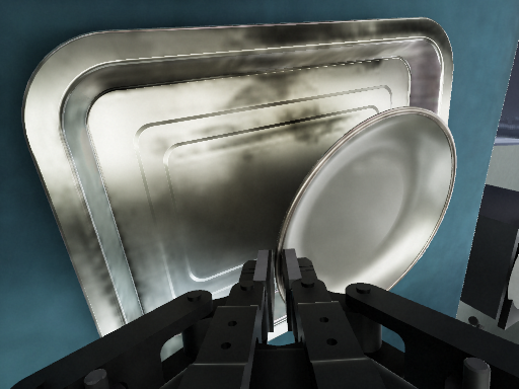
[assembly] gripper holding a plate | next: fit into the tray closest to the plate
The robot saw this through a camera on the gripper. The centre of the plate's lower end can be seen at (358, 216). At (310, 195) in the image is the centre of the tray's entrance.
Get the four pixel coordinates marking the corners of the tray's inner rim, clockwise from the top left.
(40, 70), (446, 36), (425, 249), (146, 387)
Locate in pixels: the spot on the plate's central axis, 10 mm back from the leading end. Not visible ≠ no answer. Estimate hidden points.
(371, 223)
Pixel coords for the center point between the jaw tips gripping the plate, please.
(278, 273)
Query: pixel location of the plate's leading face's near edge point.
(308, 193)
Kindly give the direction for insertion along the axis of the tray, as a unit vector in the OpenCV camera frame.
[-0.47, -0.27, 0.84]
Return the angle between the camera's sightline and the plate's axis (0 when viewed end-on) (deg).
55
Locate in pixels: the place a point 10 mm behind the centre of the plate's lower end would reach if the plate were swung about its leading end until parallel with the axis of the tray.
(371, 221)
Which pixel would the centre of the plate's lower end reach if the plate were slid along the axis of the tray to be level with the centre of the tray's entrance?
(345, 209)
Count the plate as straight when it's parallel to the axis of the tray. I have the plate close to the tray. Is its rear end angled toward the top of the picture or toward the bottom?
Bottom
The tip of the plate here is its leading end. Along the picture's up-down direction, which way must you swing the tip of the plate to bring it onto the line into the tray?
Downward
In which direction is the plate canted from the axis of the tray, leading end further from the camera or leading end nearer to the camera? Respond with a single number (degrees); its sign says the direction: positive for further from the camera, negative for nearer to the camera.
-5
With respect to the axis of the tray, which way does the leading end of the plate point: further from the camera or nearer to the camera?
Nearer
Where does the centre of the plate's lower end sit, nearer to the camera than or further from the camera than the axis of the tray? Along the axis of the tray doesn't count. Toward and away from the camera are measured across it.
Further
